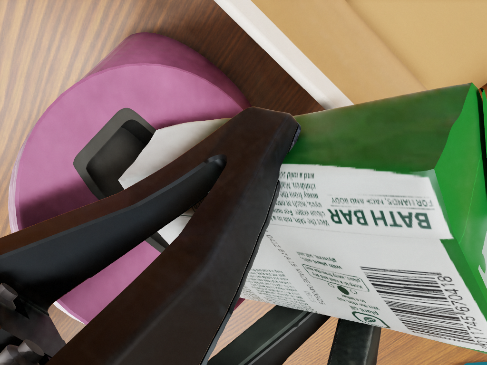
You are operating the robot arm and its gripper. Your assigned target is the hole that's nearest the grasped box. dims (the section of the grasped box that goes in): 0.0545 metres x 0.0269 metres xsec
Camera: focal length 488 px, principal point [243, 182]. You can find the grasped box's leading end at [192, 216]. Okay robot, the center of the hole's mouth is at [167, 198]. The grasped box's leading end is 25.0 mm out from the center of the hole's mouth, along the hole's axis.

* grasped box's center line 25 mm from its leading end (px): [252, 219]
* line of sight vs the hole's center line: 23.7 deg
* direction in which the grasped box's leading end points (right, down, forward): [-0.72, 0.01, 0.70]
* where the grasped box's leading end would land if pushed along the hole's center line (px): [160, 220]
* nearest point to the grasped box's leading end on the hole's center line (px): [199, 190]

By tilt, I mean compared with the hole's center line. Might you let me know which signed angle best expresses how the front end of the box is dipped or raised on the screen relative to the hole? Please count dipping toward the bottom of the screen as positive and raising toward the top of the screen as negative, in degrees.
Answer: -8.2°

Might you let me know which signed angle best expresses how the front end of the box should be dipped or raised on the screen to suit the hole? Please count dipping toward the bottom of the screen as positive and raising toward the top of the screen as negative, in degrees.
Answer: +8.2°

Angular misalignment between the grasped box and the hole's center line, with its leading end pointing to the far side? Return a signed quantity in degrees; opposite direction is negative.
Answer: -12.8

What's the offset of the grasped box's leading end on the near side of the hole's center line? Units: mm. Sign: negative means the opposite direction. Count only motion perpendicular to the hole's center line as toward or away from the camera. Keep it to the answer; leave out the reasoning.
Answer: 4.0

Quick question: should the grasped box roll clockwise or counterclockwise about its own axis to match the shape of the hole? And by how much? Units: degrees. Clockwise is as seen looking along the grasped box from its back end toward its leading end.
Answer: 0.4 deg counterclockwise
